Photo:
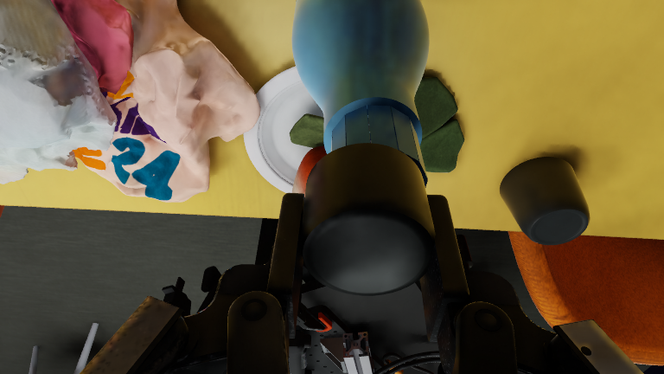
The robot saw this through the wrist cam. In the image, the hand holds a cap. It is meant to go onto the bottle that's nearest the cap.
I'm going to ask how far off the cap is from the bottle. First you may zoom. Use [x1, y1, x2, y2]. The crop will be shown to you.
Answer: [290, 90, 500, 300]
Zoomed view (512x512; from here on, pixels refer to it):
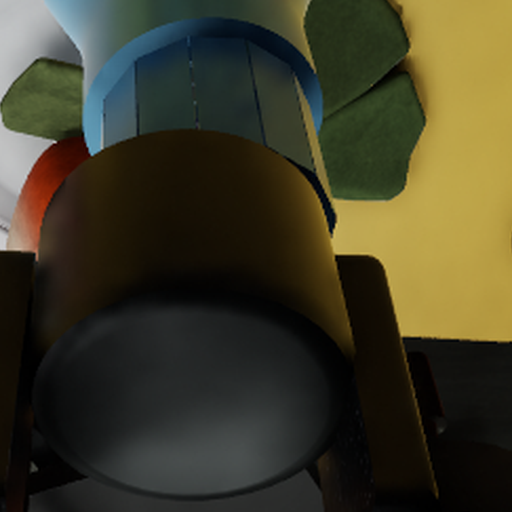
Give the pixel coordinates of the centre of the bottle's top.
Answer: (216, 236)
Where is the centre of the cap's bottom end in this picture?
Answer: (182, 246)
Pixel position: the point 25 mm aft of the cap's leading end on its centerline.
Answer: (187, 389)
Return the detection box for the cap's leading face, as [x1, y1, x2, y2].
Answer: [40, 128, 327, 346]
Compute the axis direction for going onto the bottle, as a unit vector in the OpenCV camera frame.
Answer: [0.01, -0.67, 0.74]
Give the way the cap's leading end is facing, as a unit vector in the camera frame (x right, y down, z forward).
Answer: [0.04, -0.63, 0.77]
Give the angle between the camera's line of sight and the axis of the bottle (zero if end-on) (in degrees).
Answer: 43 degrees
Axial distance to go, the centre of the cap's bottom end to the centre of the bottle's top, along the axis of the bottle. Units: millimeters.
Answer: 3.6 mm
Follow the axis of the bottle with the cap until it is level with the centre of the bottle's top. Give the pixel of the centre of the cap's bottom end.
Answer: (180, 228)
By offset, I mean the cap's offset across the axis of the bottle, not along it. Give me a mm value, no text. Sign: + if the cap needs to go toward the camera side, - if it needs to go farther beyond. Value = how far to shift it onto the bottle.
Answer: -2.0
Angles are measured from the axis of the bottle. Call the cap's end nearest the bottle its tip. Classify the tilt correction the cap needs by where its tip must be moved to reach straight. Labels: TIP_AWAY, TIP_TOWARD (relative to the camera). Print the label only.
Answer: TIP_TOWARD
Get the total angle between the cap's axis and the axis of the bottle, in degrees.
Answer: 3 degrees
